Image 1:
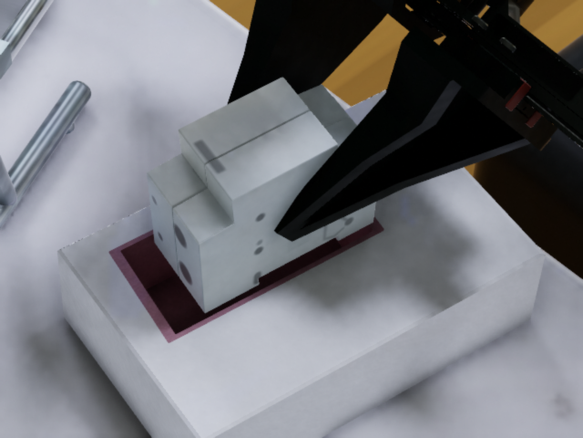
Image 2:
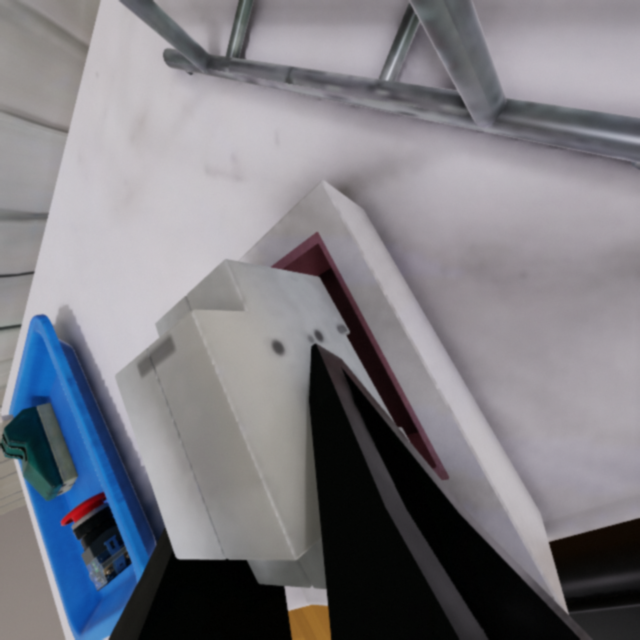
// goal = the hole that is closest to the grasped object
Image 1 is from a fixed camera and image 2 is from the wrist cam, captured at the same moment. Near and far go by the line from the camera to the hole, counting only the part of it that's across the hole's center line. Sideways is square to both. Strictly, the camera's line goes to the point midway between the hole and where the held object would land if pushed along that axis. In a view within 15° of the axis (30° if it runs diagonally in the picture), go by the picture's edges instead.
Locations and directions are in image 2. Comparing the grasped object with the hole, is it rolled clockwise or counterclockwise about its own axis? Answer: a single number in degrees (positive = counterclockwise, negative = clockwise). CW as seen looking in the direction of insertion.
1

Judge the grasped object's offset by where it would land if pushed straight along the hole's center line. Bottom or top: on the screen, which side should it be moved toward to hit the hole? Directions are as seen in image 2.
top

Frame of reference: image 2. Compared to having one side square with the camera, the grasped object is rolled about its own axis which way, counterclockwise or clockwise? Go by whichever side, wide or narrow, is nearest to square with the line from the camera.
Clockwise
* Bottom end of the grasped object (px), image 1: [264, 233]
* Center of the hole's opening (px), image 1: [247, 240]
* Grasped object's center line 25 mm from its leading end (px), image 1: [268, 183]
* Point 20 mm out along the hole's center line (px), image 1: [248, 202]
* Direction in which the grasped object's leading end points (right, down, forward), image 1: [-0.05, 0.63, 0.77]
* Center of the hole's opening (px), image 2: [325, 366]
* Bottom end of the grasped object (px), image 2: [329, 384]
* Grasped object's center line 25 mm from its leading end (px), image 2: [283, 414]
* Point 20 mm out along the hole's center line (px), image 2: [290, 382]
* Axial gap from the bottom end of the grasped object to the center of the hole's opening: 1.1 mm
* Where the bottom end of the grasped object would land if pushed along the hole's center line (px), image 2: [330, 383]
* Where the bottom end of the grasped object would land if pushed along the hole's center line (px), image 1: [264, 235]

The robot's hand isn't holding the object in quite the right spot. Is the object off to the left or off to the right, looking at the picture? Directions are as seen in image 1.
It's off to the right.
